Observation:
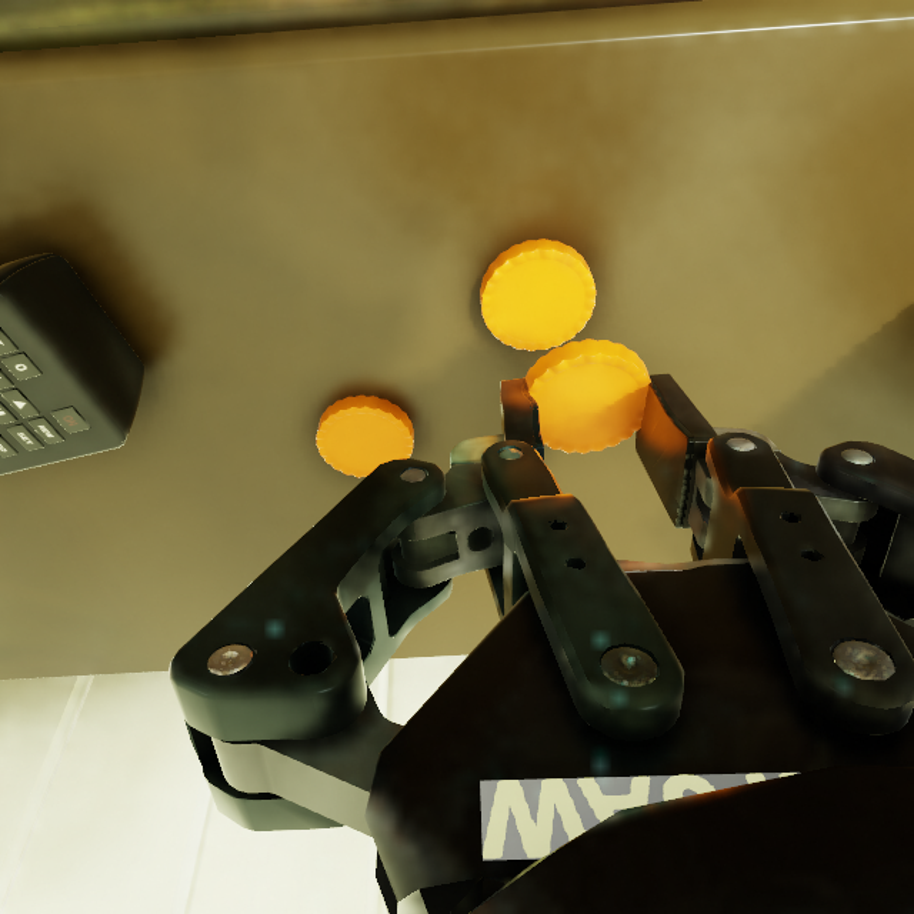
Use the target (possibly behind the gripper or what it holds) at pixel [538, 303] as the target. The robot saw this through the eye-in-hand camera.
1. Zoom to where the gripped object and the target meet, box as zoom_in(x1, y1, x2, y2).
zoom_in(400, 200, 730, 530)
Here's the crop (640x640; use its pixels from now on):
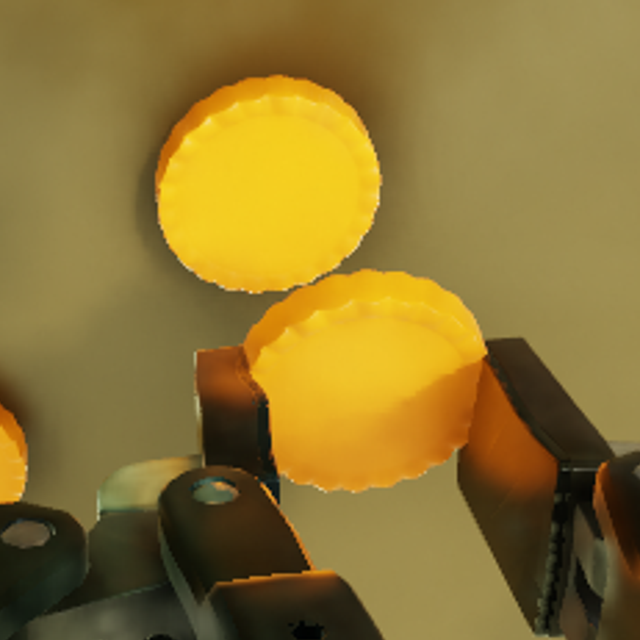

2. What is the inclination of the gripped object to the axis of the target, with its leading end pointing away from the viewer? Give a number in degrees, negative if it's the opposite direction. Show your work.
If it were straight, the gripped object would be seen about 40° from end-on
It's seen about 41° from end-on
Its rear end leans 41 - 40 = 1° away from the viewer, so its leading end points toward the viewer
Answer: -1

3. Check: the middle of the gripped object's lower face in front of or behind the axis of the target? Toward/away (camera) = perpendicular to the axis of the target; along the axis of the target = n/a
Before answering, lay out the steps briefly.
Leading end at (357, 370), target at (269, 201)
Gap along the axis ≈ 31.1 mm
Pushed straight on, it lands at (322, 239)
Its miss has a component of 51.1 px away from the viewer
Scale that way ≈ 5.86 px/mm
Offset = 51.1 / 5.86 = 8.7 mm
Answer: behind

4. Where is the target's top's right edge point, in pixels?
(380, 169)

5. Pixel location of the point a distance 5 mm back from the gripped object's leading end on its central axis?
(362, 395)

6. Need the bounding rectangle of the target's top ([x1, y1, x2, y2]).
[160, 97, 381, 293]

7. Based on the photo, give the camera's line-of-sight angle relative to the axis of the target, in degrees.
32

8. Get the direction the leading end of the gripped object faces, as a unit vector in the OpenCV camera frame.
[0.00, -0.71, 0.70]

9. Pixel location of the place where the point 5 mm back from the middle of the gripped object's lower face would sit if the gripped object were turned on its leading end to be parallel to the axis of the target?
(363, 394)
